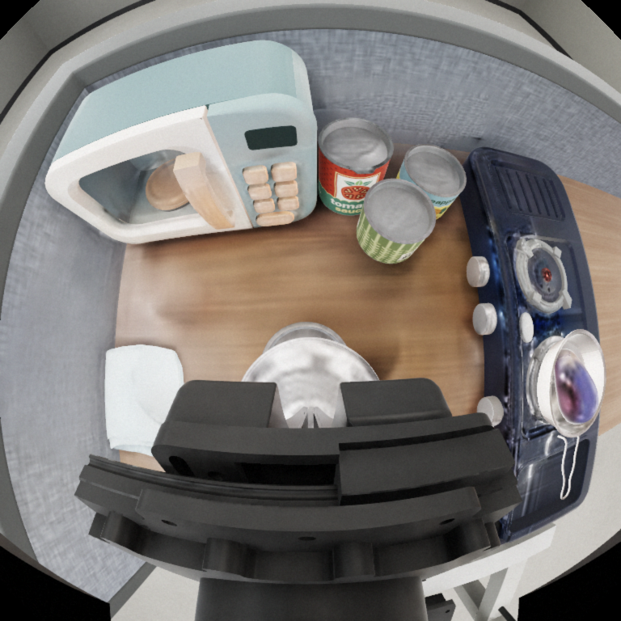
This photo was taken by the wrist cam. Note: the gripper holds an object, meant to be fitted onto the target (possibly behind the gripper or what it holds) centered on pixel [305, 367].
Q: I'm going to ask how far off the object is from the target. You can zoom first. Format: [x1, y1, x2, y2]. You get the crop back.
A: [220, 300, 490, 570]
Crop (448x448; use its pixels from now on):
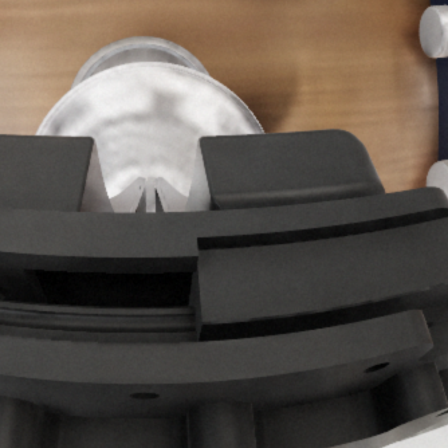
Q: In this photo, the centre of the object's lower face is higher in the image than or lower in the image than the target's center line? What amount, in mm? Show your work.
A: Leading end at (152, 187), target at (142, 112)
Gap along the axis ≈ 21.9 mm
Pushed straight on, it lands at (152, 177)
Its miss has a component of 65.9 px toward the bottom of the picture
Scale that way ≈ 2.33 px/mm
Offset = 65.9 / 2.33 = 28.3 mm
Final answer: 28.3 mm lower
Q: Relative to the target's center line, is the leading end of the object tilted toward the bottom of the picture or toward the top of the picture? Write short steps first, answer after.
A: Leading end at (152, 187)
10 mm back along its center line: (152, 195)
If it were straight, that would be at (151, 193)
The difference has a component of 2.7 px toward the bottom of the picture
At about 2.68 px/mm, that's 2.7 / 2.68 = 1.0 mm
Its tail end leans asin(1.0 / 10) = 6° that way, so its leading end points toward the top of the picture
Final answer: Up
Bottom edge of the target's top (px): (142, 188)
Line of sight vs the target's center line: 3°
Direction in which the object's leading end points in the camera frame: [-0.01, 0.07, 1.00]
